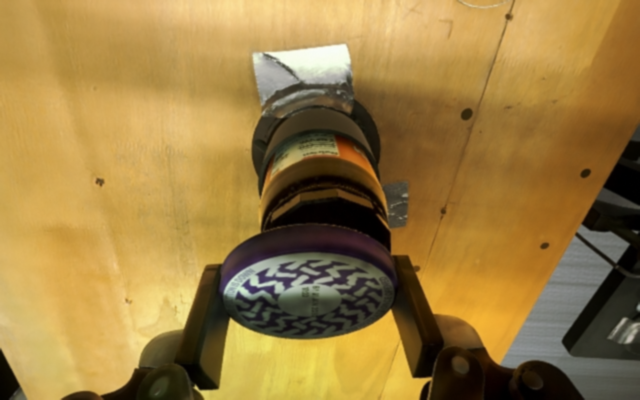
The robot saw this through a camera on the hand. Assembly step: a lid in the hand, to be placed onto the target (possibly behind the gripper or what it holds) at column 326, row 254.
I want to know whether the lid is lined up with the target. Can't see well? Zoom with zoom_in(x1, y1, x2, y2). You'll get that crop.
zoom_in(70, 50, 420, 400)
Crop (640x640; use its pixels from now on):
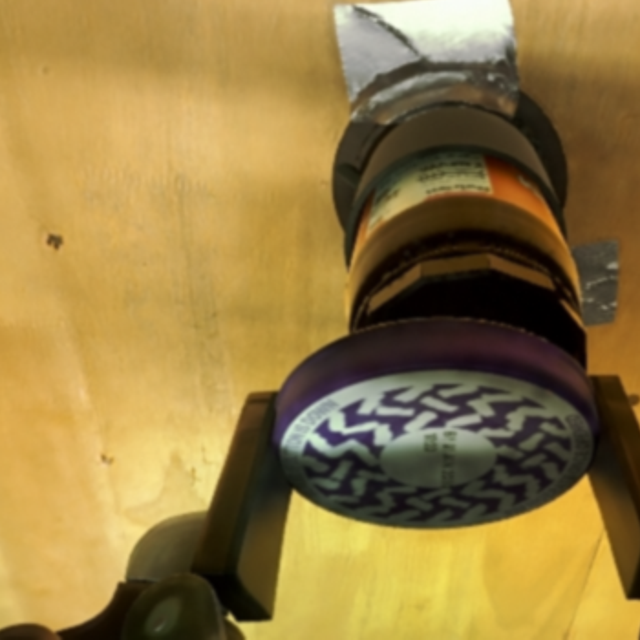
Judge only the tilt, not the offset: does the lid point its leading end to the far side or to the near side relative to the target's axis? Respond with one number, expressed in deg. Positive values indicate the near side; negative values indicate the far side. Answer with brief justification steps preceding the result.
If it were straight, the lid would be seen about 42° from end-on
It's seen about 58° from end-on
Its rear end leans 58 - 42 = 16° to the far side, so its leading end points to the near side
Answer: +16
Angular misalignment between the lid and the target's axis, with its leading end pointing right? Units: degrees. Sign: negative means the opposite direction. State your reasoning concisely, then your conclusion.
Leading end at (437, 421)
10 mm back along its center line: (438, 465)
If it were straight, that would be at (438, 456)
The difference has a component of 0.7 px left
At about 5.0 px/mm, that's 0.7 / 5.0 = 0.1 mm
Its rear end leans asin(0.1 / 10) = 1° that way, so its leading end points right
Answer: +1
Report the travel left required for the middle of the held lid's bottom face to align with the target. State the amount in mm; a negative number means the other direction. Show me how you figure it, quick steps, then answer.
Leading end at (437, 421), target at (469, 374)
Gap along the axis ≈ 21.5 mm
Pushed straight on, it lands at (436, 361)
Its miss has a component of 32.7 px left
Scale that way ≈ 4.02 px/mm
Offset = 32.7 / 4.02 = 8.1 mm
Answer: -8.1
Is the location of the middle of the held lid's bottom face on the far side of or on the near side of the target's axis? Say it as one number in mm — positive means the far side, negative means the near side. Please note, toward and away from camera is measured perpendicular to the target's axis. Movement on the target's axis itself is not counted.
-4.7
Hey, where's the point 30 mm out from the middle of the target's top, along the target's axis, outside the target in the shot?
(479, 465)
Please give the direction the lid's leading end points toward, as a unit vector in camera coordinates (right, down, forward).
[-0.04, -0.69, 0.72]
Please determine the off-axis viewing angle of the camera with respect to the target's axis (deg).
38°
